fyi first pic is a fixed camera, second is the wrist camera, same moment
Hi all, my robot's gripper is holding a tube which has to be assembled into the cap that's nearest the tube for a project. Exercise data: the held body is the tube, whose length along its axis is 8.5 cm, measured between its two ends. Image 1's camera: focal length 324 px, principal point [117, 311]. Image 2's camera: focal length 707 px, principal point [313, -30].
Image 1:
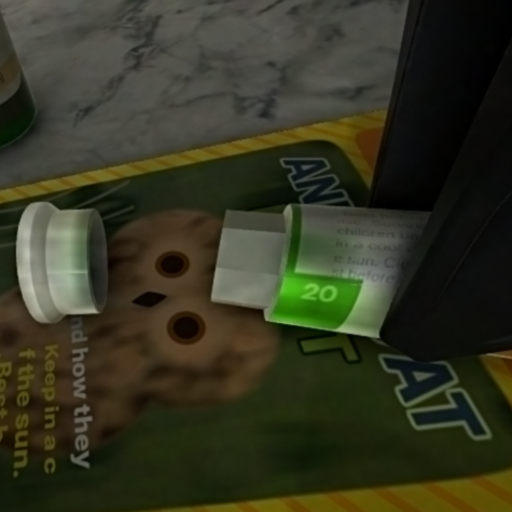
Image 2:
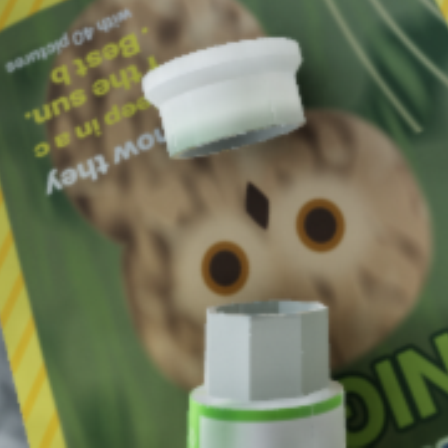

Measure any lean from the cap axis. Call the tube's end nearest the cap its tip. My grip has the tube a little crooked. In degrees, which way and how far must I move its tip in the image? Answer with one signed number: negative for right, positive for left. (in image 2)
13°
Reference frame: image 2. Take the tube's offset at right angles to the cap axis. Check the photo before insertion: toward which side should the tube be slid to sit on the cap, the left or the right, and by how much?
The right, 1.9 mm
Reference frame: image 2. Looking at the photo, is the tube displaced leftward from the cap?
Yes
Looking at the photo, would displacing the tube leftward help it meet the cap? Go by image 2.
No
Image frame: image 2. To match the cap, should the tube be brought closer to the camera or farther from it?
Farther
